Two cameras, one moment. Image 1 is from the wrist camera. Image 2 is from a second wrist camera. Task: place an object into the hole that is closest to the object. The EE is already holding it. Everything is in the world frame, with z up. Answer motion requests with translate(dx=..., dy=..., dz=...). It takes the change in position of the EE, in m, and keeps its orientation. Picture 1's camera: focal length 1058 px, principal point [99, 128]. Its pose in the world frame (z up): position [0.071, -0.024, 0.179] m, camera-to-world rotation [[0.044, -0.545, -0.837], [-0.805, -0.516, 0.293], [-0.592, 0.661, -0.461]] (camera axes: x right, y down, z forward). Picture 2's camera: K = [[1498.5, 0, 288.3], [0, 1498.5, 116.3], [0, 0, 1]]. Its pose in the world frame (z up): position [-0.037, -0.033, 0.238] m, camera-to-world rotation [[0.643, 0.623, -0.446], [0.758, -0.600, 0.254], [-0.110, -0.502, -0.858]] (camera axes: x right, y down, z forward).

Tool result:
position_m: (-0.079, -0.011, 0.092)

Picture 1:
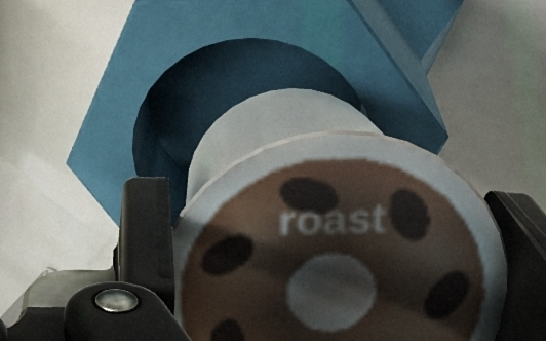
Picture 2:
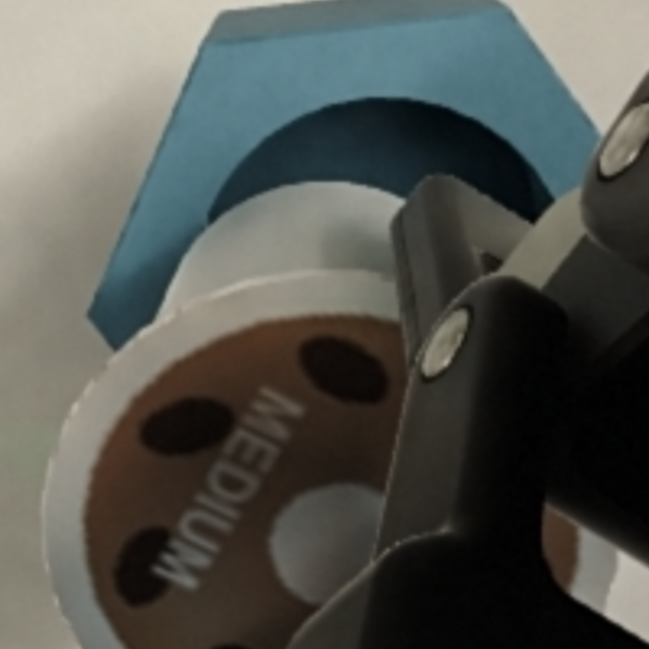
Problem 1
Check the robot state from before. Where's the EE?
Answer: (-0.079, -0.011, 0.092)

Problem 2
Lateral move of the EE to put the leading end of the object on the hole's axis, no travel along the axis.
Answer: translate(dx=0.002, dy=0.007, dz=0.002)
